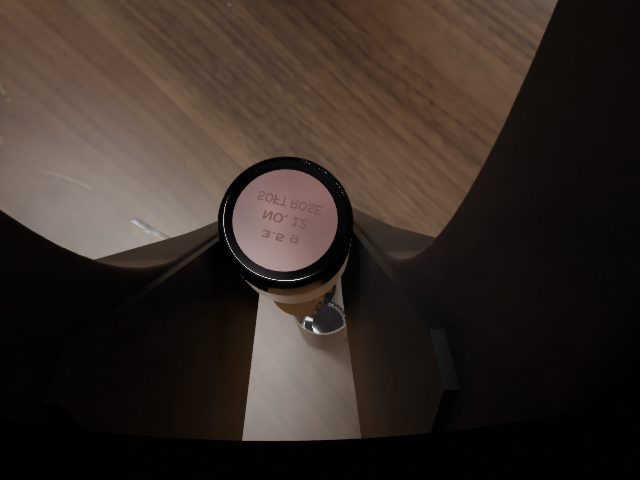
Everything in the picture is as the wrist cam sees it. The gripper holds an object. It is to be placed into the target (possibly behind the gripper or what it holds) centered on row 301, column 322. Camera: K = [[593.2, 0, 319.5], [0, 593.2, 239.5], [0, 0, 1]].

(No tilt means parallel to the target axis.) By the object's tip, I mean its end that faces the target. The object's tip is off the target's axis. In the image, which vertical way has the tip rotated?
Up
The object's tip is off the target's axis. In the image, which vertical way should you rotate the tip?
Down
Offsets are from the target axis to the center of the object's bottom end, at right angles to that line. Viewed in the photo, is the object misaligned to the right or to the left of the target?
Left
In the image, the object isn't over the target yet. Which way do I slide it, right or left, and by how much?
Right, 4.4 mm
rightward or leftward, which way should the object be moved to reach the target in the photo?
rightward
